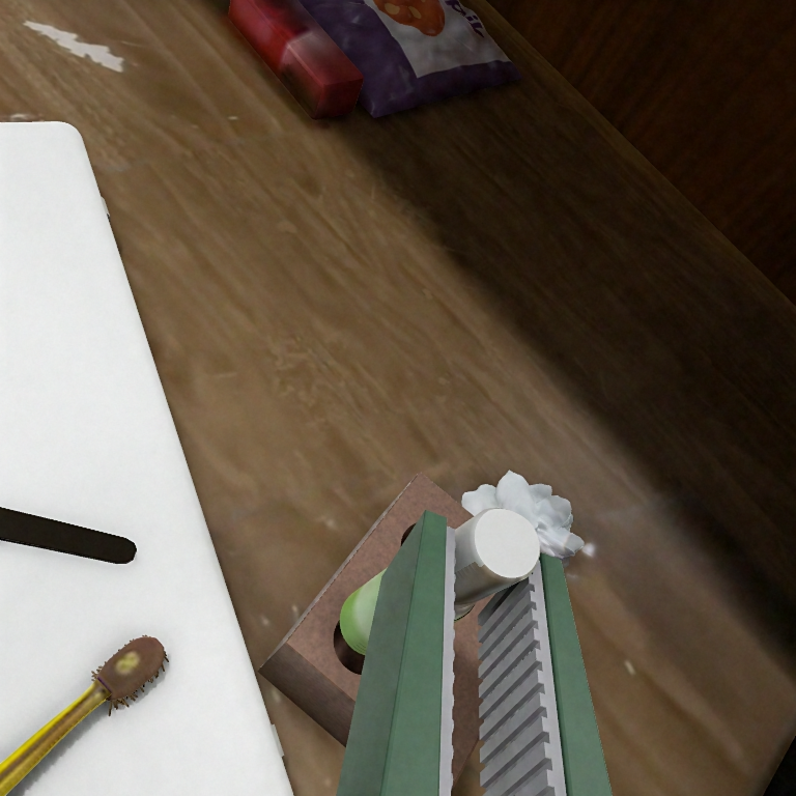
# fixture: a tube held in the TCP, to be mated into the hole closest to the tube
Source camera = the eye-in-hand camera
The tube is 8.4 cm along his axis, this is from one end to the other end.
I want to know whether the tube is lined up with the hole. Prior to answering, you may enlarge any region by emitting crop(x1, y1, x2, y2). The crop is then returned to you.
crop(260, 540, 450, 730)
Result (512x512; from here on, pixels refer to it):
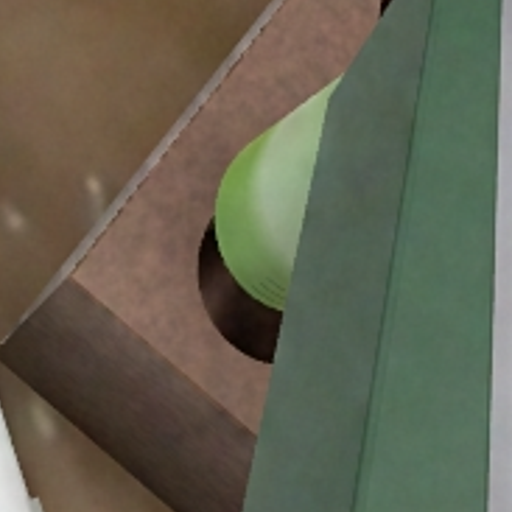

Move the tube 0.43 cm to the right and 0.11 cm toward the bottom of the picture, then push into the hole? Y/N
No. Tilt the tube's back end 4° toward the top of the picture, pivoting on its leading end. Then make that move, and guide it straight in.
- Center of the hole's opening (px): (287, 270)
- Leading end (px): (297, 221)
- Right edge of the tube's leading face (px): (381, 229)
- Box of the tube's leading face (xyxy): [211, 132, 380, 314]
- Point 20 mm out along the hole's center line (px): (344, 228)
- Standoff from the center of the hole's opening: 1.69 cm
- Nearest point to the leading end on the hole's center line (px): (334, 235)
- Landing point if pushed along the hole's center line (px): (251, 257)
